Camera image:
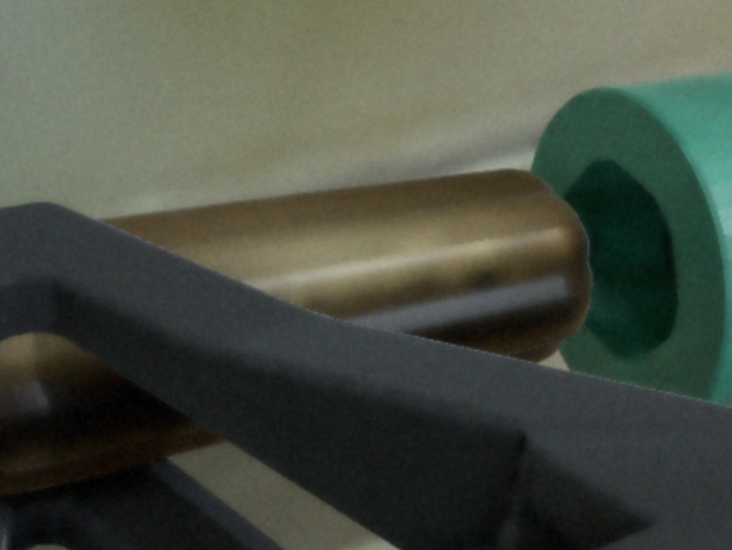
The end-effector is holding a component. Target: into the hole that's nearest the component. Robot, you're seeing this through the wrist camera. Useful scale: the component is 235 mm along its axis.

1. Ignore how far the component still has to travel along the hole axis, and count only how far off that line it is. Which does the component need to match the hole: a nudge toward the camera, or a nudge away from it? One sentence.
It needs a nudge away from the camera.
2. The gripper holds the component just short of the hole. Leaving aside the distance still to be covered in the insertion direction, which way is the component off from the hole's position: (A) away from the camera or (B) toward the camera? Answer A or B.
B
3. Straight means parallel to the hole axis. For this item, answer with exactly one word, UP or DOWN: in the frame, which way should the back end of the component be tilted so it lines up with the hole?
DOWN
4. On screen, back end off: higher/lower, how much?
Higher, 1.6°
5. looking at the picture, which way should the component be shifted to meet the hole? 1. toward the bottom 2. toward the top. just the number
1
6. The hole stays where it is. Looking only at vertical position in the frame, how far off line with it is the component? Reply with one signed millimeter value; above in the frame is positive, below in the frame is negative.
+1.6 mm
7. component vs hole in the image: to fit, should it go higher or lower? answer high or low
low
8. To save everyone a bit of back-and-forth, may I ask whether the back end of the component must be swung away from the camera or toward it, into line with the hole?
Toward
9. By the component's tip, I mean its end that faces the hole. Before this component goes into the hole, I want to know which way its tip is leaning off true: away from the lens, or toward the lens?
Toward the lens
